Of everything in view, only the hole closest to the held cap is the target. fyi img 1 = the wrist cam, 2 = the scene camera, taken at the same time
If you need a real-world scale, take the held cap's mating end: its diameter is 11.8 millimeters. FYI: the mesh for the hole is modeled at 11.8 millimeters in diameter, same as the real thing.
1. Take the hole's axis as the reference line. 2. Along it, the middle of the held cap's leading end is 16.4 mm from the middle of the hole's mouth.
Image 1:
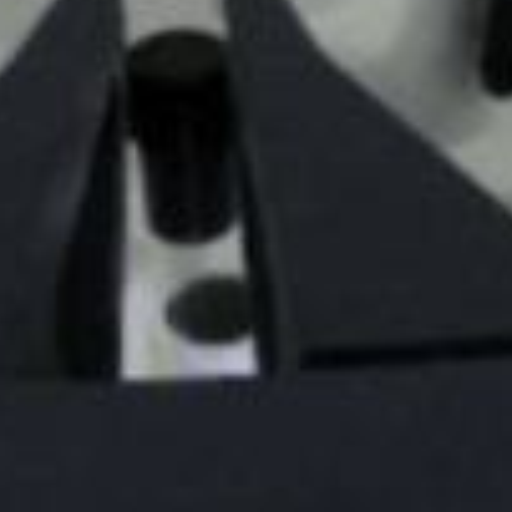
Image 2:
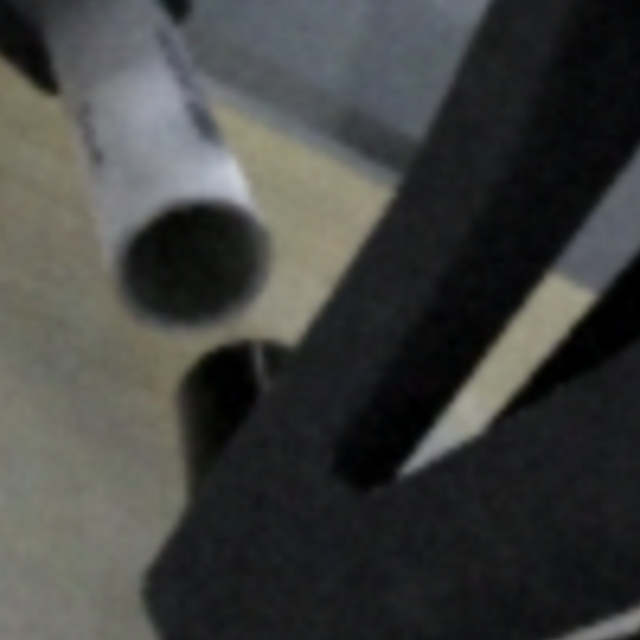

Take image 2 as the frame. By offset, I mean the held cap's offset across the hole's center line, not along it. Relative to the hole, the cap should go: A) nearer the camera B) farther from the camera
A
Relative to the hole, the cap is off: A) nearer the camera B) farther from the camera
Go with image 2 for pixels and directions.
B
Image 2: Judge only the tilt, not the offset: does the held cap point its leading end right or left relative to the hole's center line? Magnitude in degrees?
right, 5 degrees
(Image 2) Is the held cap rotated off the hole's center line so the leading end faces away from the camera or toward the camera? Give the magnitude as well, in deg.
toward, 1 degree
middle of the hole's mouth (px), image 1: x=217, y=307
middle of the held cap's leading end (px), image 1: x=192, y=219
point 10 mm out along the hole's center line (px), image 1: x=212, y=254
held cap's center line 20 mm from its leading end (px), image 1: x=179, y=82
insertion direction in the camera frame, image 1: [0.07, 0.84, 0.54]
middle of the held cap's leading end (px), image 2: x=248, y=395
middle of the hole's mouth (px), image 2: x=192, y=267
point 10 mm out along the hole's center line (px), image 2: x=216, y=333
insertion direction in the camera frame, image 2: [-0.17, -0.47, 0.86]
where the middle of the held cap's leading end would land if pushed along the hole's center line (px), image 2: x=206, y=282
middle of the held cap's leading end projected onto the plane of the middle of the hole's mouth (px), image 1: x=202, y=310
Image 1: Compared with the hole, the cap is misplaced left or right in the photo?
Left
